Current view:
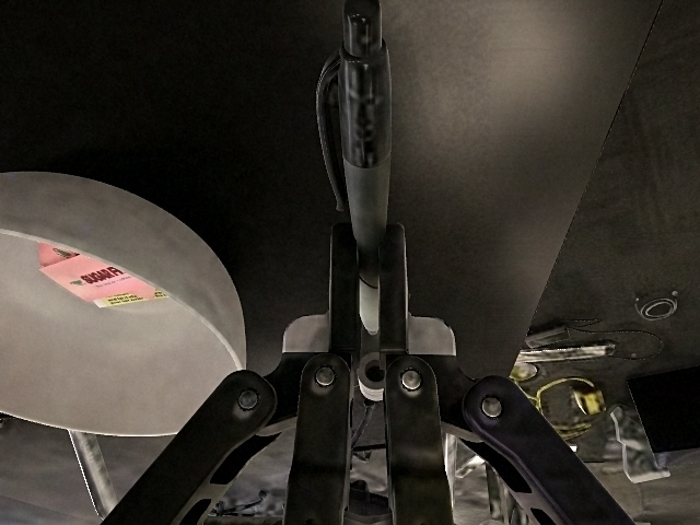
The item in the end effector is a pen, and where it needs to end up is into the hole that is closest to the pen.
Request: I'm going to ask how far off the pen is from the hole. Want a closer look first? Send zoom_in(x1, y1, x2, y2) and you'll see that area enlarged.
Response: zoom_in(300, 260, 420, 380)
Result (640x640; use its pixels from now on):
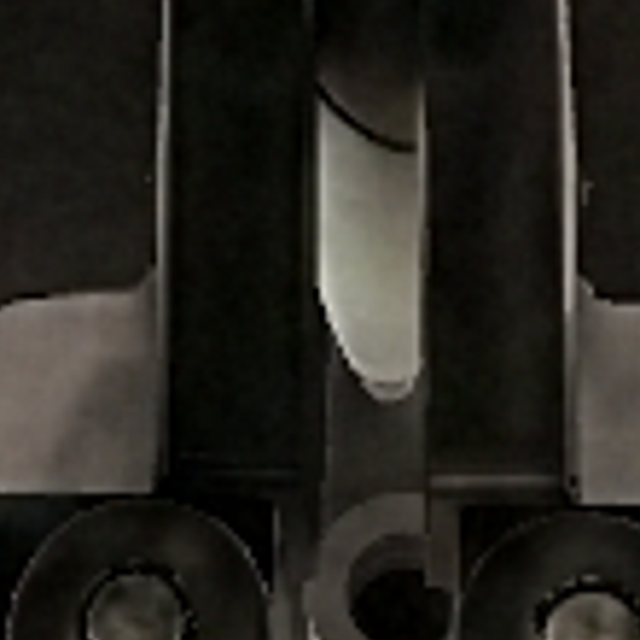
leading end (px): [389, 378]
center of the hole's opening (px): [405, 592]
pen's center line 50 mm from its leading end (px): [379, 98]
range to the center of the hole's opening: 23.5 cm
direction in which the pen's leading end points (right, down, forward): [0.05, 0.47, 0.88]
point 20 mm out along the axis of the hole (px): [404, 544]
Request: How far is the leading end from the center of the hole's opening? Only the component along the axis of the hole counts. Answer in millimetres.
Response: Hard to tell from nearly end-on: probably 21 to 45 mm. A side view would settle it.
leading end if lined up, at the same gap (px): [403, 502]
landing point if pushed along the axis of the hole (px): [392, 483]
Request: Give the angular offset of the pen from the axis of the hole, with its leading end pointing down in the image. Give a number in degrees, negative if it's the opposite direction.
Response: 4
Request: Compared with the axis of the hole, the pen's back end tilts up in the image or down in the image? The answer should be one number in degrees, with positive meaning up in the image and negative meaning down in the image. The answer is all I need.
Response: 4
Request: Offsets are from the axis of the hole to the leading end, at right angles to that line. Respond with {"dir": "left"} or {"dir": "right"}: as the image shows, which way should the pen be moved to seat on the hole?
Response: {"dir": "right"}
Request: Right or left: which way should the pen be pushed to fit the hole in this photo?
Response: It should be pushed to the right.
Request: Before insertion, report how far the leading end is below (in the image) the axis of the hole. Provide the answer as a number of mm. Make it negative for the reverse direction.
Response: -9.9
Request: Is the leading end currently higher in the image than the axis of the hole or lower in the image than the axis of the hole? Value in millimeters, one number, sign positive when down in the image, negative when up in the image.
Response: -9.9
